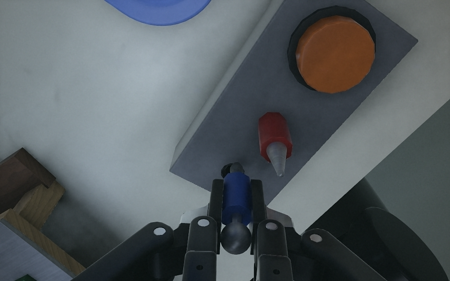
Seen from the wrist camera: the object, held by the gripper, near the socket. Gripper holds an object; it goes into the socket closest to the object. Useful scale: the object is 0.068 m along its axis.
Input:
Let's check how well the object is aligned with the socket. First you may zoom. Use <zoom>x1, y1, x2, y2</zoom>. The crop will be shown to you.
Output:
<zoom>180, 130, 280, 230</zoom>
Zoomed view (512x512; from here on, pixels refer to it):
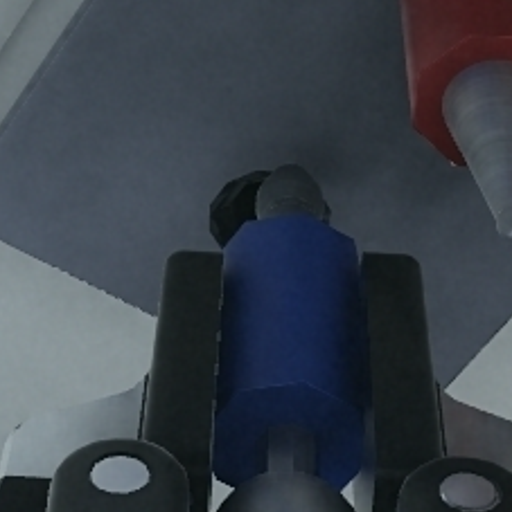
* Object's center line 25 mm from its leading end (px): [288, 311]
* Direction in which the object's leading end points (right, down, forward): [0.03, -0.52, 0.86]
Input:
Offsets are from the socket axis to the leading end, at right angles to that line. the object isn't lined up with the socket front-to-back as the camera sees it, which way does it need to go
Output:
back, away from the camera
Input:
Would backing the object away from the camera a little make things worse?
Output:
No
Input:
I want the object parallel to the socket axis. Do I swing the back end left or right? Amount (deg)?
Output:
0 deg
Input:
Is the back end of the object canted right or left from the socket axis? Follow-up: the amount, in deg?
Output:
0 deg
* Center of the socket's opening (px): [269, 220]
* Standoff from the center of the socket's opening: 3 mm
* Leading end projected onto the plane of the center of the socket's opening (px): [290, 164]
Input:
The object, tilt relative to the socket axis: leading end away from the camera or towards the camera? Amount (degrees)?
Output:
0 deg
